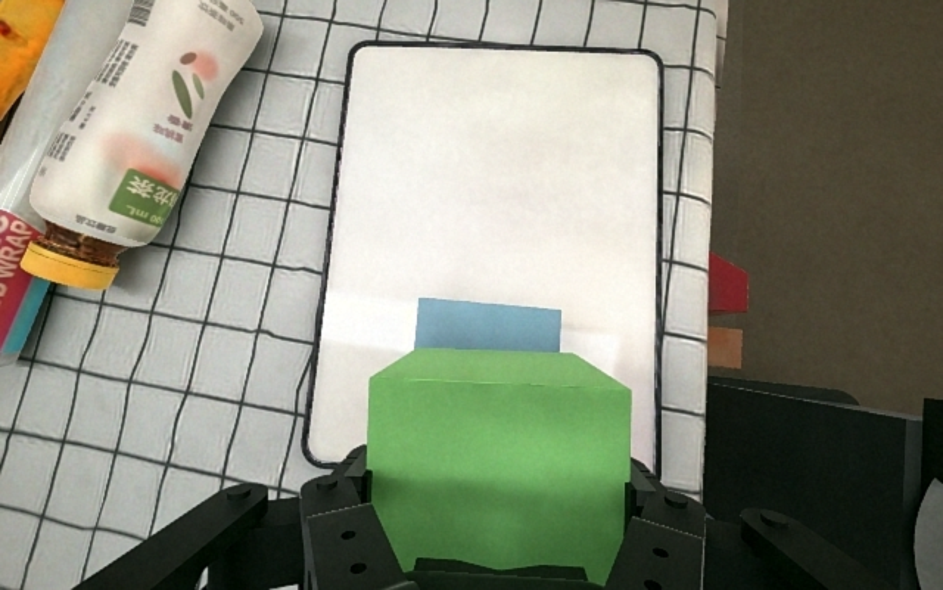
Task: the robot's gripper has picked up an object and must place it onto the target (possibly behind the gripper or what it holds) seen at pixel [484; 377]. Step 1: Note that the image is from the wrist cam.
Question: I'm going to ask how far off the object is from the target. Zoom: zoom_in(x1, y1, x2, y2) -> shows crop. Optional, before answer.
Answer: zoom_in(260, 80, 770, 590)
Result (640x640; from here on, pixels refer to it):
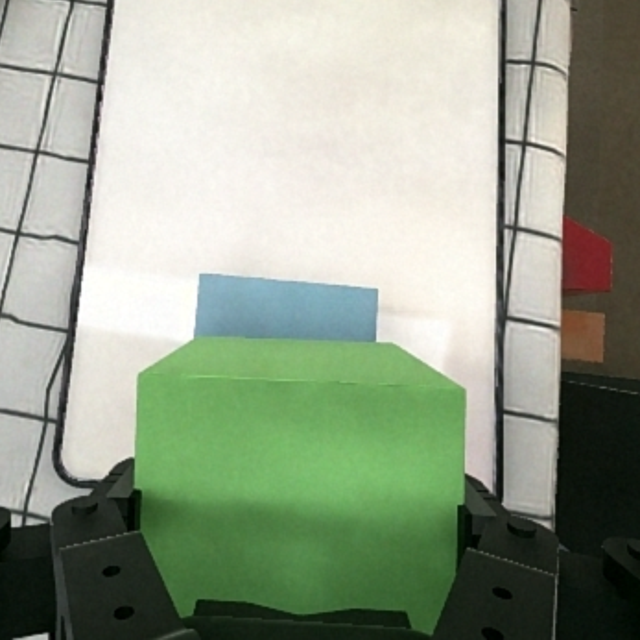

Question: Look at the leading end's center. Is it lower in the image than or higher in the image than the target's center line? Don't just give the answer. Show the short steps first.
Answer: Leading end at (292,436), target at (281,372)
Gap along the axis ≈ 5.3 mm
Pushed straight on, it lands at (292,433)
Its miss has a component of 60.3 px toward the bottom of the picture
Scale that way ≈ 2.75 px/mm
Offset = 60.3 / 2.75 = 21.9 mm
So: lower

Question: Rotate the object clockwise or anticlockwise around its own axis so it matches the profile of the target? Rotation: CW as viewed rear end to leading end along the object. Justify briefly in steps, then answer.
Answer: Across its leading end, its midline runs from (194,432) to (392,440)
Matched to the target, that would run from (194,426) to (392,446)
So it's rolled about 3° anticlockwise
So: clockwise

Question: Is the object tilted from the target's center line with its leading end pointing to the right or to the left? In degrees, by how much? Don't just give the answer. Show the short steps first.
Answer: Leading end at (292,436)
50 mm back along its center line: (293,499)
If it were straight, that would be at (295,478)
The difference has a component of 1.6 px to the left
At about 3.89 px/mm, that's 1.6 / 3.89 = 0.4 mm
Its rear end leans asin(0.4 / 50) = 0° that way
So: 0°

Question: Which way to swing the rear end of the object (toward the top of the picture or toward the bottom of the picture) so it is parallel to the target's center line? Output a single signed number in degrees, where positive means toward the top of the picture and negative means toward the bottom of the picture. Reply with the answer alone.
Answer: 6

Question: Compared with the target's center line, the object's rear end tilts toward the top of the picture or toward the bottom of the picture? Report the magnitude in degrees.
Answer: down, 6°
